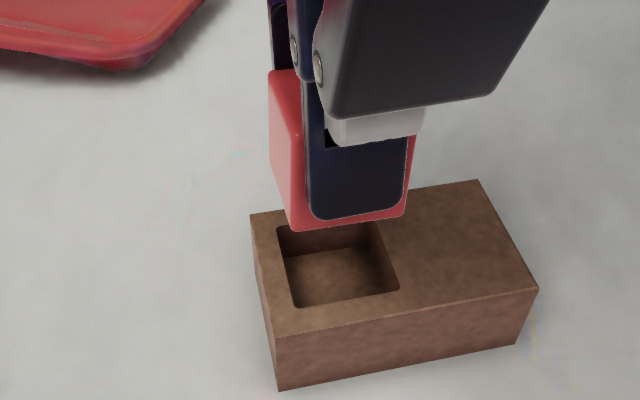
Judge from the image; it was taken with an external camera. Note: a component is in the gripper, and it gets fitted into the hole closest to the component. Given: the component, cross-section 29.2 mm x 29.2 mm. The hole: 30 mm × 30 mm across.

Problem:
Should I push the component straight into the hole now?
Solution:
No. Tilt the component's back end 5.3° toward the viewer, pivoting on its leading end. Shift the component 0.2 cm to the right and 0.3 cm toward the viewer. Then push it straight in.
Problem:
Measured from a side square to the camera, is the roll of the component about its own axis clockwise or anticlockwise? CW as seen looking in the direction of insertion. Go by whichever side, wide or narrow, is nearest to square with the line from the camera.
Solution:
Anticlockwise
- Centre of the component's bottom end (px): [333, 189]
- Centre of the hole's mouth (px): [335, 257]
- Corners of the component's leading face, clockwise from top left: [268, 162], [369, 149], [405, 218], [291, 235]
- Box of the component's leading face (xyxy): [268, 149, 405, 235]
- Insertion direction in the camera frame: [-0.02, 0.69, 0.72]
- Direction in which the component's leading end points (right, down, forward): [-0.04, 0.75, 0.66]
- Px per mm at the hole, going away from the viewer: 2.7
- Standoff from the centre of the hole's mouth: 2.4 cm
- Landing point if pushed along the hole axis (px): [330, 247]
